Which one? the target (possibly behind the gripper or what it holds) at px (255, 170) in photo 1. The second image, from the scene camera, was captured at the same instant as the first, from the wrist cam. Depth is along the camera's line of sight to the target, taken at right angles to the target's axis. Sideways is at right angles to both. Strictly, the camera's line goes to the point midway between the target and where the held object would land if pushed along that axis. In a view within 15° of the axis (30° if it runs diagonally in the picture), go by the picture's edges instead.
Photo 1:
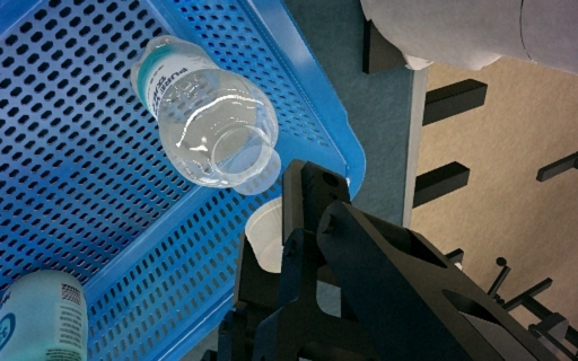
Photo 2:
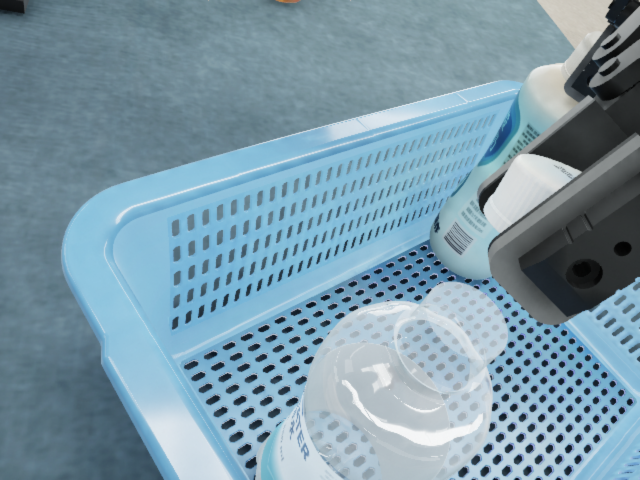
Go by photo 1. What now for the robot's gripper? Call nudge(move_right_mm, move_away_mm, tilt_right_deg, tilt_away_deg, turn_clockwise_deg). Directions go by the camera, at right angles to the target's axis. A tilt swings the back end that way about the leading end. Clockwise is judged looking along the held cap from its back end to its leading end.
nudge(4.0, -1.2, 14, -13, 0)
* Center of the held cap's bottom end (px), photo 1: x=283, y=218
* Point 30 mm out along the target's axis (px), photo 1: x=286, y=206
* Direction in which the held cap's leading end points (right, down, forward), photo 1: [-0.35, -0.73, 0.58]
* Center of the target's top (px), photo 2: x=467, y=318
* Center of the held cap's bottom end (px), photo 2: x=542, y=236
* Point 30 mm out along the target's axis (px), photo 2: x=528, y=253
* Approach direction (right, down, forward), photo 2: [-0.30, 0.62, 0.73]
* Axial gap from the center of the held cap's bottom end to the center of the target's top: 33.1 mm
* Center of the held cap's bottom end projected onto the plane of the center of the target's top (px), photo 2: x=473, y=310
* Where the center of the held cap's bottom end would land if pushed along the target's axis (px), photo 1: x=250, y=178
